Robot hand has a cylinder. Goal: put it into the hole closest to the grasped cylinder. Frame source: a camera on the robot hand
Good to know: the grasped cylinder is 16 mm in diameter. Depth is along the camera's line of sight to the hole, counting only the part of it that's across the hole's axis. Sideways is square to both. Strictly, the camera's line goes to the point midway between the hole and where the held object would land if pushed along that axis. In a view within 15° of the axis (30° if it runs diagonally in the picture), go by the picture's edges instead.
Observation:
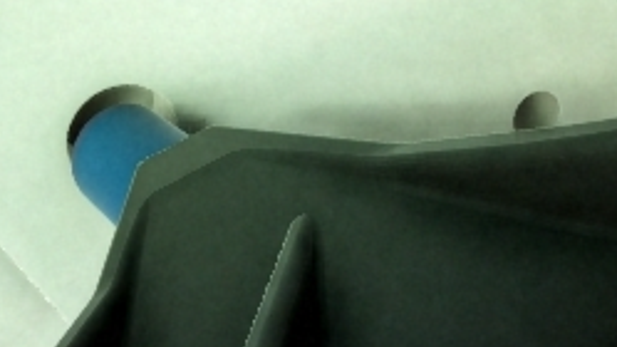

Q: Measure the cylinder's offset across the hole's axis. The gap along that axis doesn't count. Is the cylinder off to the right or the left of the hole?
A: It's off to the left.
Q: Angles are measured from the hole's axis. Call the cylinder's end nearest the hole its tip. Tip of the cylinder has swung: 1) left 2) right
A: 1
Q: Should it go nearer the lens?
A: Yes
